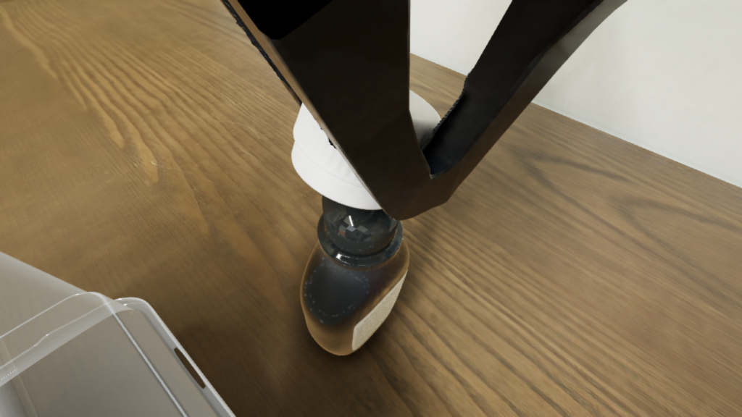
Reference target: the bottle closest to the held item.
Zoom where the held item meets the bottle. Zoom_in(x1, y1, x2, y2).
zoom_in(230, 100, 440, 310)
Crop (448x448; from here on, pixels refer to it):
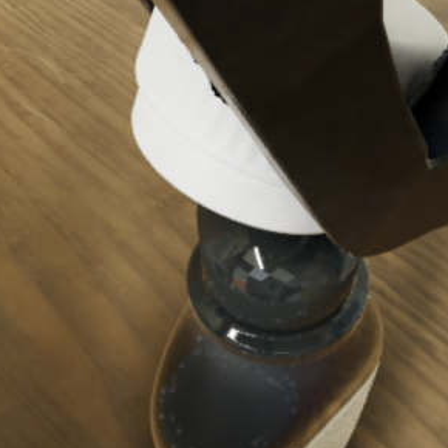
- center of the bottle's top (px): [283, 211]
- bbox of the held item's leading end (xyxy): [130, 84, 363, 236]
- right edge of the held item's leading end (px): [363, 190]
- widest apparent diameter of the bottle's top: 171 px
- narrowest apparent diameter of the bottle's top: 130 px
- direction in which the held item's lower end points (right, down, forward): [-0.39, 0.73, 0.57]
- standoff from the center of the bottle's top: 14.0 mm
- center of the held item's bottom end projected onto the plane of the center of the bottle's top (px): [253, 226]
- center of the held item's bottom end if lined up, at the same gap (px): [288, 137]
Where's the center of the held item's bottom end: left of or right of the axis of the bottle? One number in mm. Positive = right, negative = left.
-4.0
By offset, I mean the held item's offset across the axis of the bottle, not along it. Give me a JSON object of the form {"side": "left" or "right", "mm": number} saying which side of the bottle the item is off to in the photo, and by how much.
{"side": "left", "mm": 4.0}
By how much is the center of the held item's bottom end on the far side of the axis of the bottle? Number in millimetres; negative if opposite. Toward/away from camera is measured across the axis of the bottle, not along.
-2.9
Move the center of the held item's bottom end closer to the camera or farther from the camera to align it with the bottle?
farther
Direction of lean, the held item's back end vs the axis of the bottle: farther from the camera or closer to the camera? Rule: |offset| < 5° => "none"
farther
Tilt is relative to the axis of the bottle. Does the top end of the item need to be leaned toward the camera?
Yes
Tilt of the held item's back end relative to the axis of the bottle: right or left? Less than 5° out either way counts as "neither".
right
